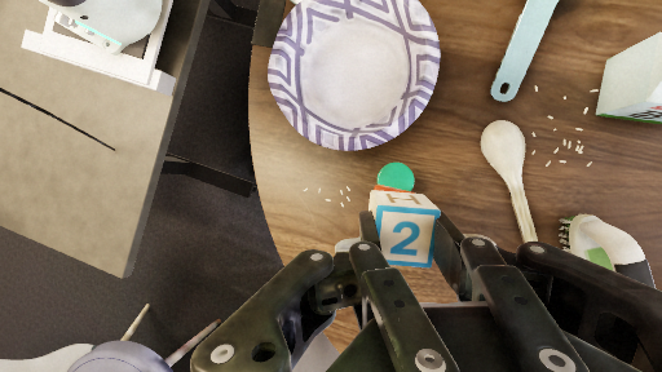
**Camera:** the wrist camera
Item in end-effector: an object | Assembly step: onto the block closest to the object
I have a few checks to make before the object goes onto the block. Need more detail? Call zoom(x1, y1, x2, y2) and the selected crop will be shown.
zoom(330, 150, 460, 280)
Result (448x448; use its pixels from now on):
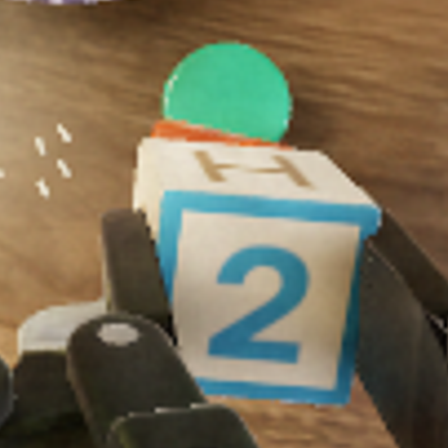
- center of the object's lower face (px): (220, 231)
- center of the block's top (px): (218, 220)
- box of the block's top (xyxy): [116, 119, 323, 323]
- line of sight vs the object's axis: 21°
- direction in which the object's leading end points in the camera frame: [0.02, -0.23, 0.97]
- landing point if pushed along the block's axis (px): (218, 224)
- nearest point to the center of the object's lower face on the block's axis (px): (220, 227)
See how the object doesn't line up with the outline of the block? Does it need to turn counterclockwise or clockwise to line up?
clockwise
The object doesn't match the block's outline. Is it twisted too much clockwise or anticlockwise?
anticlockwise
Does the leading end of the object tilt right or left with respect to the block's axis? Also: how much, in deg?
left, 8°
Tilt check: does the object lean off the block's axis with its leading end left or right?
left
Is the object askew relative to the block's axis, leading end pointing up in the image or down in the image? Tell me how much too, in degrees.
up, 12°
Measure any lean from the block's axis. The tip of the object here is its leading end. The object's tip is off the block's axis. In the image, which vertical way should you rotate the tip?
Down
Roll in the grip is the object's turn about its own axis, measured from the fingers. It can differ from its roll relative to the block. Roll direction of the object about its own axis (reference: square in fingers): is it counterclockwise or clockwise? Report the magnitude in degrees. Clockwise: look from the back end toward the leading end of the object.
clockwise, 7°
